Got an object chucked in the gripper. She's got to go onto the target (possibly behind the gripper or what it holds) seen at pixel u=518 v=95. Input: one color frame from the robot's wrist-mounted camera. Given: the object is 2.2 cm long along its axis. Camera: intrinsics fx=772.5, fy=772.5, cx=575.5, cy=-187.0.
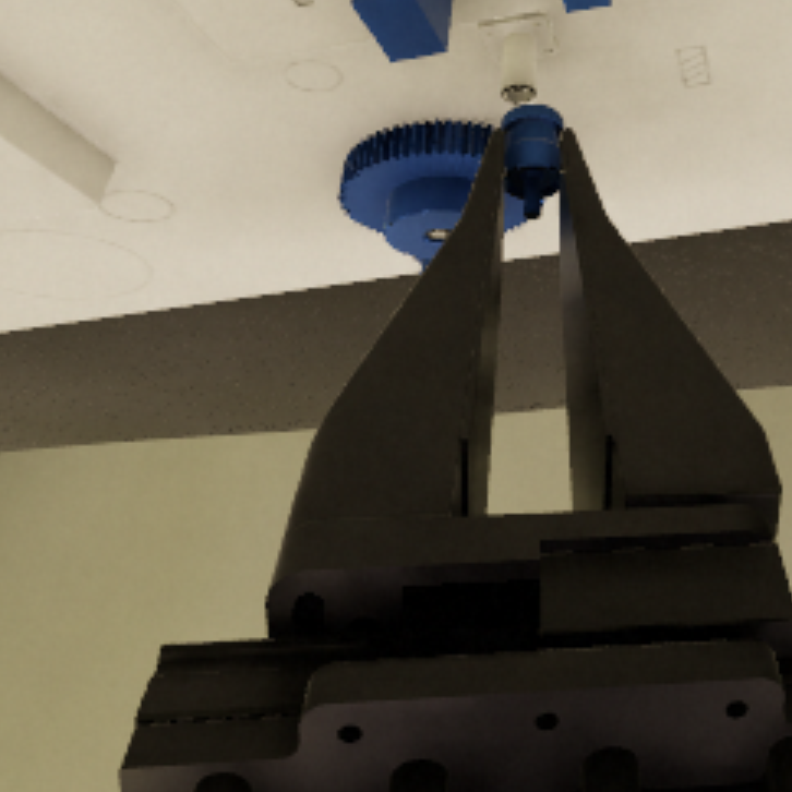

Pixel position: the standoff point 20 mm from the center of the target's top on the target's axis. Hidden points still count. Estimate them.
[518, 179]
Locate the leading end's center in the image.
[532, 122]
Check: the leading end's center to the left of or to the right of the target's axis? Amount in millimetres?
right, 3.3 mm
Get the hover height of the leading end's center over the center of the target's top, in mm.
8.2 mm
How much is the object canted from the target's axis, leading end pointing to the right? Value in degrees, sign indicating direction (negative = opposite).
+0.8
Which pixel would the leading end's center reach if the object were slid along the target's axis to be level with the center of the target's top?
[532, 89]
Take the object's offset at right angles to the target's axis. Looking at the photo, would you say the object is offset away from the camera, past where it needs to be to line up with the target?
No
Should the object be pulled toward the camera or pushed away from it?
pushed
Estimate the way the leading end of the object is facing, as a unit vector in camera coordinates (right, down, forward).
[-0.04, -0.54, 0.84]
